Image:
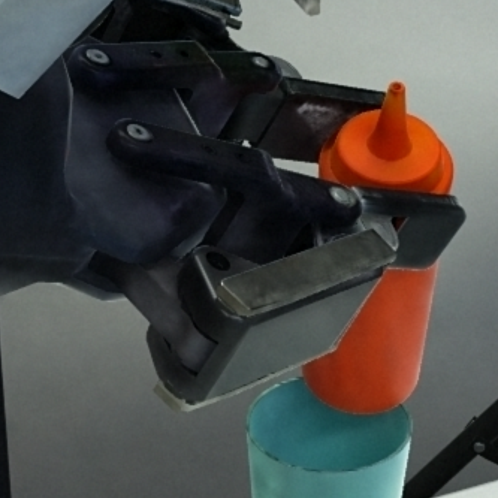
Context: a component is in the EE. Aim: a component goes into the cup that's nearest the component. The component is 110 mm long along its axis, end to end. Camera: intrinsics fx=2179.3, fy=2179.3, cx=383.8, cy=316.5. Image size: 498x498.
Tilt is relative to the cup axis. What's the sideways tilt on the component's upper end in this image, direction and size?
Right, 3°
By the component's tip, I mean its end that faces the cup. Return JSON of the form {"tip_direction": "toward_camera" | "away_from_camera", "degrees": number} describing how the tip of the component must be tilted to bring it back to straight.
{"tip_direction": "toward_camera", "degrees": 16}
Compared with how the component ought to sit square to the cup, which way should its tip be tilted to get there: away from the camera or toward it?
Toward it
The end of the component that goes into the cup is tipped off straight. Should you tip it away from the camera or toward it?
toward
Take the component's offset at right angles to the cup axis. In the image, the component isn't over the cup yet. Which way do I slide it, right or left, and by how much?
Left, 8 mm
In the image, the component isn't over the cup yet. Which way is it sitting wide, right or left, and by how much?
Right, 8 mm
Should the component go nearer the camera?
Yes
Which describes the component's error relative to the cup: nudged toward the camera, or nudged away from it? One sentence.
It's nudged away from the camera.
